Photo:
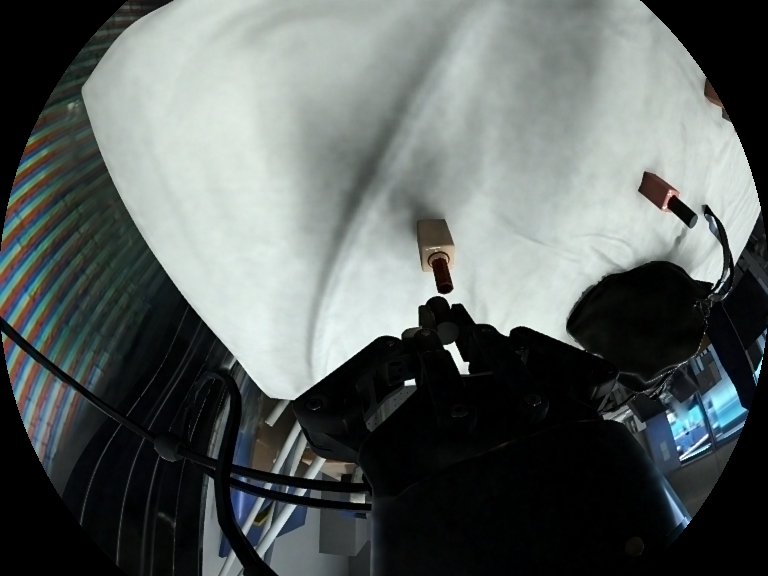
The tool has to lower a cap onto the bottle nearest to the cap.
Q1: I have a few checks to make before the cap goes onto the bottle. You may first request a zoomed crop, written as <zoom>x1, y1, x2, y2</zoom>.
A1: <zoom>360, 260, 480, 380</zoom>
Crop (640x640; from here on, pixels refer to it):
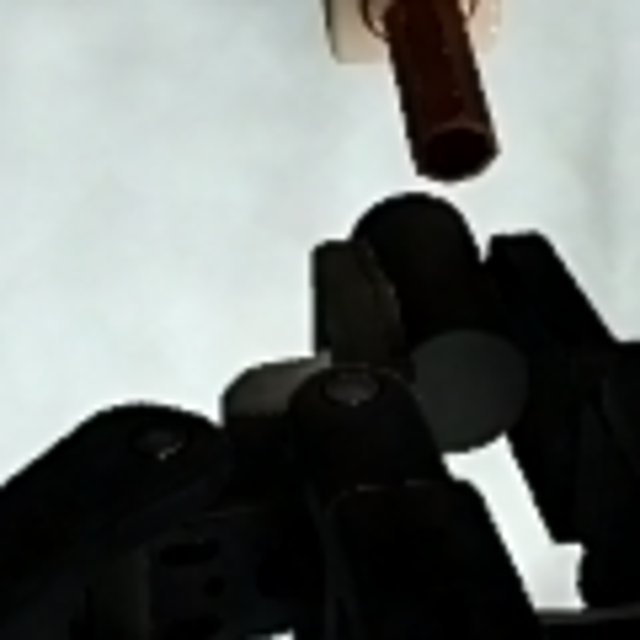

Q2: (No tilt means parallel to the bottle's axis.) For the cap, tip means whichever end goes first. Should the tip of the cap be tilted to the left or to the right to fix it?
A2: The tip should be tilted to the right.

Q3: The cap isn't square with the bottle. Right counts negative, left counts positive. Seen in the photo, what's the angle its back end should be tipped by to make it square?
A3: 5°

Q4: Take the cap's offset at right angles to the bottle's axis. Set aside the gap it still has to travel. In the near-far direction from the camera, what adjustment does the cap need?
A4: Move it nearer the camera.

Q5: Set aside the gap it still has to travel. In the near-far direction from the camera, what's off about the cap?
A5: It's too far from the camera.

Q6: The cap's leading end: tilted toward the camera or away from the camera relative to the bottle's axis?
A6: Away

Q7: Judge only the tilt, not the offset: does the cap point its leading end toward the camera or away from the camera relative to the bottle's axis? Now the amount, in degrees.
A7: 21° away

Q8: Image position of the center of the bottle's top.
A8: (455, 152)

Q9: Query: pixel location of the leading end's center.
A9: (409, 249)

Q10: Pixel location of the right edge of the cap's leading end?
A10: (471, 233)

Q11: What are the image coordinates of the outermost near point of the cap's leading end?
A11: (394, 193)

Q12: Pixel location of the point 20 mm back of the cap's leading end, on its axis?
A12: (436, 327)

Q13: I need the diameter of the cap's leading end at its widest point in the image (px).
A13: 129

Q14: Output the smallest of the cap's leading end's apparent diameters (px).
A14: 112

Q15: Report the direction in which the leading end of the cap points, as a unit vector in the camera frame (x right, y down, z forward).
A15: [0.01, -0.39, 0.92]

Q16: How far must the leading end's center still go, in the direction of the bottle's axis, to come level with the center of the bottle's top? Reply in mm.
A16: 13.4 mm

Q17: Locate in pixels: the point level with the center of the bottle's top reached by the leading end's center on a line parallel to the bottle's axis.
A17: (395, 175)

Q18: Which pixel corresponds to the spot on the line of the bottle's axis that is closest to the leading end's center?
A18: (472, 225)

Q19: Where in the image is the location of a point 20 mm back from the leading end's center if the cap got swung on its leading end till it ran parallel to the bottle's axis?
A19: (430, 373)
